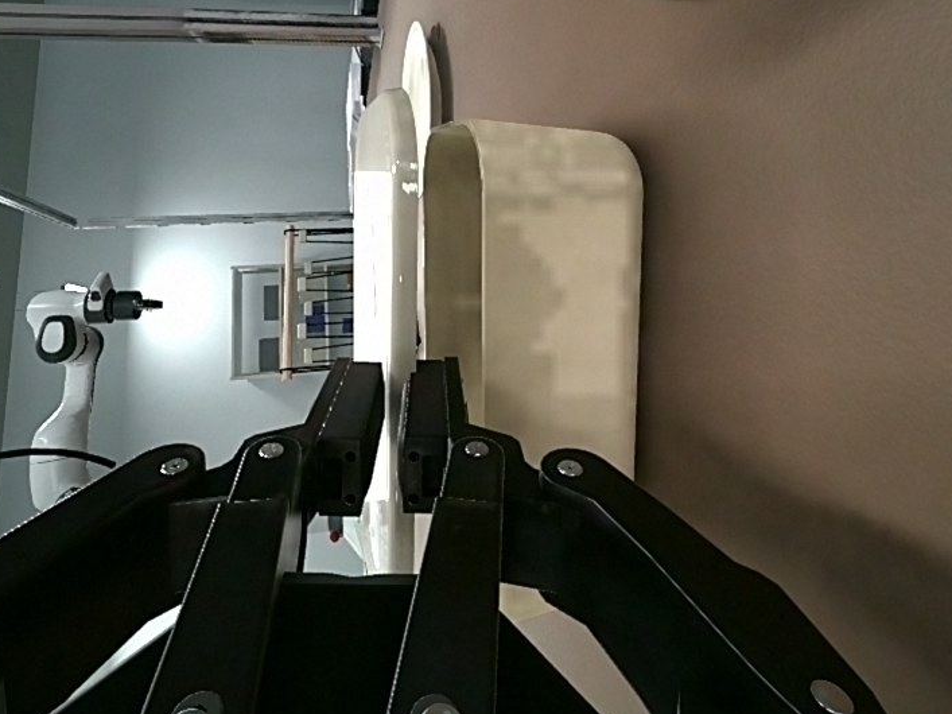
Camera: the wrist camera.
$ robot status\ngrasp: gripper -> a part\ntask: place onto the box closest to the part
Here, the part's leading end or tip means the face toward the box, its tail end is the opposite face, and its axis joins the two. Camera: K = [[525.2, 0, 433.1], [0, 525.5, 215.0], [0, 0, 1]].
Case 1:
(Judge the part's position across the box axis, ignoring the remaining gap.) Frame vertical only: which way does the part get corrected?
Toward the bottom

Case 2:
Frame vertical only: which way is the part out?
Toward the top

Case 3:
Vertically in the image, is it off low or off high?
High

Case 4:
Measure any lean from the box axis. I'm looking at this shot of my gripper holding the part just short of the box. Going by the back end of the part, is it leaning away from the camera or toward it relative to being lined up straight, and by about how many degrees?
Toward the camera, 3°

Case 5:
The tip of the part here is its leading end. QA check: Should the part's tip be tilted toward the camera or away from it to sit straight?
The tip should be tilted 3° toward the camera.
